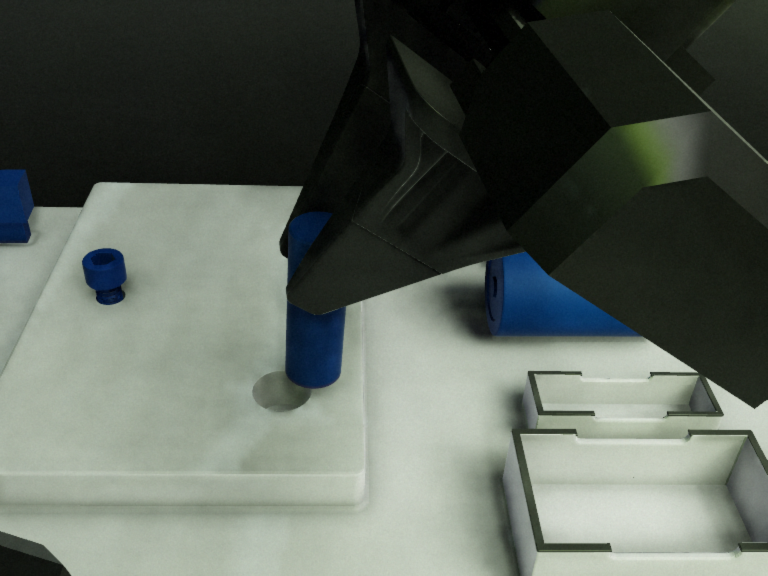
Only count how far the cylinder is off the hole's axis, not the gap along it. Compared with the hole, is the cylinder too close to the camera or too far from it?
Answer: Too far
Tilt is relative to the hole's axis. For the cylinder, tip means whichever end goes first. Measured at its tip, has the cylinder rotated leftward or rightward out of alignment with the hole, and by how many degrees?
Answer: Leftward, 3°
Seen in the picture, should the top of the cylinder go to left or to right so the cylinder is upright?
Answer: left
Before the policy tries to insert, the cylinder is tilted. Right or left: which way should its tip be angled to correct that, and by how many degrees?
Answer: Right, 3 degrees
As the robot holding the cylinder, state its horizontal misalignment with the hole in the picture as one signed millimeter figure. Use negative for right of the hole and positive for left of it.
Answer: -9.1 mm
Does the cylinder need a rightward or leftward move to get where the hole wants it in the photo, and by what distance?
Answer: Leftward, 9.1 mm
